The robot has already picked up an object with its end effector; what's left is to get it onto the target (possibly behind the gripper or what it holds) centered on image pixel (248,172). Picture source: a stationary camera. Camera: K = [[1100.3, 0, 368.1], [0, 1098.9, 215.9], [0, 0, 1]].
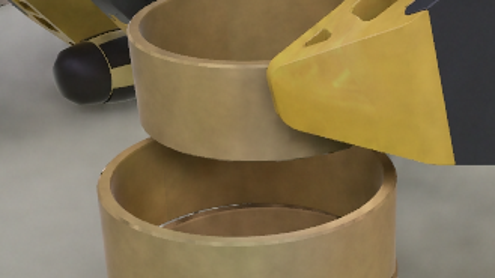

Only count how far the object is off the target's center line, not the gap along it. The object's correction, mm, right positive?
-7 mm
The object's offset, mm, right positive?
7 mm
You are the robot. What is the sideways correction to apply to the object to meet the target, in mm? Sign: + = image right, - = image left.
-7 mm
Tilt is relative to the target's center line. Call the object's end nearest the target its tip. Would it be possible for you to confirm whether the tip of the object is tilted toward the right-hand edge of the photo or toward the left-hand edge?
It is tilted toward the right-hand edge.
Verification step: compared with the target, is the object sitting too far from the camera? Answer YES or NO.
YES
